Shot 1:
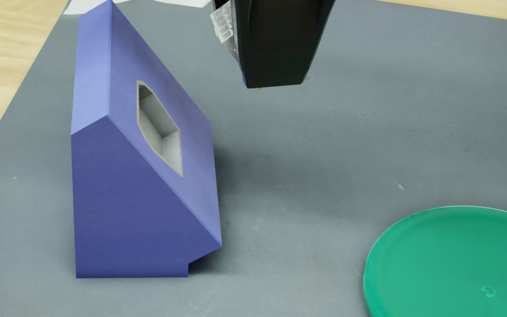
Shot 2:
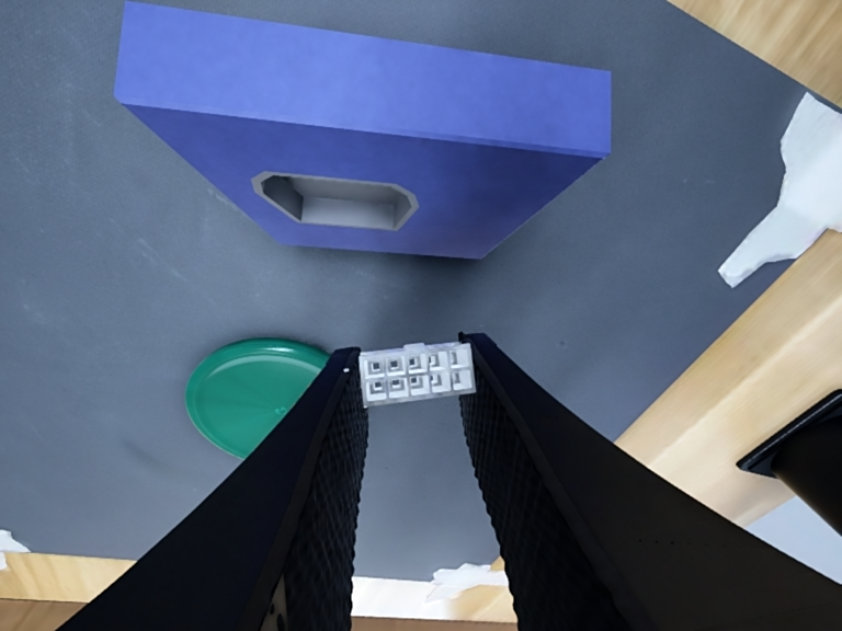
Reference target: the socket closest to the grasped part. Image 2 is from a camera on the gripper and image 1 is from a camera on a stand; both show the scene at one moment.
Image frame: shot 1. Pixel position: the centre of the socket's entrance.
(159, 127)
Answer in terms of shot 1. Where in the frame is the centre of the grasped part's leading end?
(232, 53)
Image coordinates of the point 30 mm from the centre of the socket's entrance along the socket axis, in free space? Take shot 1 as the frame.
(232, 87)
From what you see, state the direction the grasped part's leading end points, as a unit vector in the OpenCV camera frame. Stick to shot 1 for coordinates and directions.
[-0.80, 0.57, 0.18]
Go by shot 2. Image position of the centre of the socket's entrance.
(341, 206)
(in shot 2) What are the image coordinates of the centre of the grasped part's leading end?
(410, 345)
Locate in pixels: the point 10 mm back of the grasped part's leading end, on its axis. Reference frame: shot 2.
(415, 388)
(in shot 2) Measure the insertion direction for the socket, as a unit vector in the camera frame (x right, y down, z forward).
[0.05, -1.00, 0.07]
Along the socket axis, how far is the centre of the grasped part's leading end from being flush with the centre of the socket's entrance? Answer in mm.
32.2 mm
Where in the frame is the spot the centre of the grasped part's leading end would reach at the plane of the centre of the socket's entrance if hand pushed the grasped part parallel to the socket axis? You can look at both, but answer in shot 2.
(417, 211)
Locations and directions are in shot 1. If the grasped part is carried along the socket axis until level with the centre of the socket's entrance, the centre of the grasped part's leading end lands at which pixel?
(156, 95)
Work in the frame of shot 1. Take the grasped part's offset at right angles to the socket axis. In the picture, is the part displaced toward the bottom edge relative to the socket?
No
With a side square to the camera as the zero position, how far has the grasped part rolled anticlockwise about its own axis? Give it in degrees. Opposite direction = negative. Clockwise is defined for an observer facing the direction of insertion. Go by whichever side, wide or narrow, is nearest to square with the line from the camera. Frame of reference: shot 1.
29
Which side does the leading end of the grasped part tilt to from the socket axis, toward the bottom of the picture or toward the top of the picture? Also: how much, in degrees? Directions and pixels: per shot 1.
down, 7 degrees
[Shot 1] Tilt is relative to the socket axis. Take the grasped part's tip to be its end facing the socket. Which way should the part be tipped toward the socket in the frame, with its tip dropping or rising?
rising
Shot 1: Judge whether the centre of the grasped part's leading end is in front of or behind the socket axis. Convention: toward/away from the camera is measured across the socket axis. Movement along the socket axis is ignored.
behind
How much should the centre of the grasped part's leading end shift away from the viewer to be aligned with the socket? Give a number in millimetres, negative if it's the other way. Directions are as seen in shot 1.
-14.7
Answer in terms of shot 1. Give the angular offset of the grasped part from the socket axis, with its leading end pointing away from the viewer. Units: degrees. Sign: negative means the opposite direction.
-6
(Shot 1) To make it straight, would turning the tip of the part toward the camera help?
No
